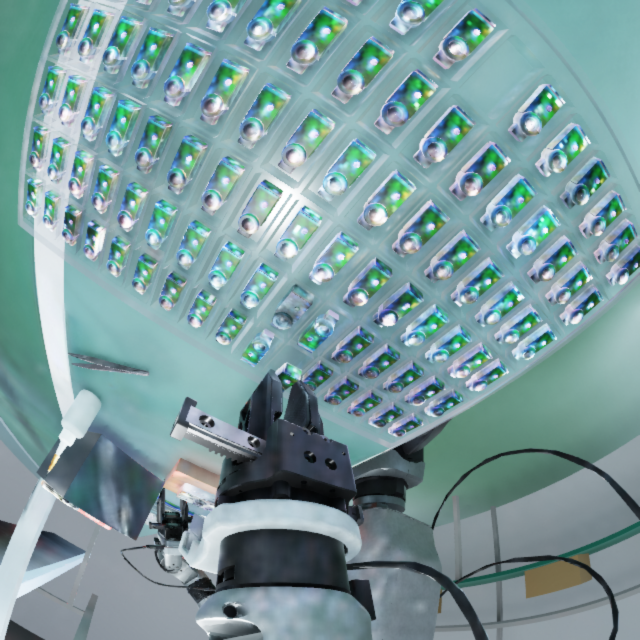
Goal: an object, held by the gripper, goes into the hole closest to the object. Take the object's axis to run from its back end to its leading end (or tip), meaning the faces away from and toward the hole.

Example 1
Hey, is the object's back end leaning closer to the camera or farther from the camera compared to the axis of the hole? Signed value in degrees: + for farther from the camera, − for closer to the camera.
7
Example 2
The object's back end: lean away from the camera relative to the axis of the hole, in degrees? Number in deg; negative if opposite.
7
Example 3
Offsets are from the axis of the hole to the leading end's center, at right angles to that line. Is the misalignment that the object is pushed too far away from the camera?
No
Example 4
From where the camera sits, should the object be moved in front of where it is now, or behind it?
behind
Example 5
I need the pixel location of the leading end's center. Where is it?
(282, 375)
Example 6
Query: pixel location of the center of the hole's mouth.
(285, 366)
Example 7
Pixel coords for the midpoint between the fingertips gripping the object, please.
(283, 376)
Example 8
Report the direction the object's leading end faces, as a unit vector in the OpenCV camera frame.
[0.15, -0.71, 0.68]
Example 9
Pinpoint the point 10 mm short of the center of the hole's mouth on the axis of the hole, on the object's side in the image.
(282, 377)
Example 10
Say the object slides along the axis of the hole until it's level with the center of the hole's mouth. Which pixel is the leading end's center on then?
(286, 363)
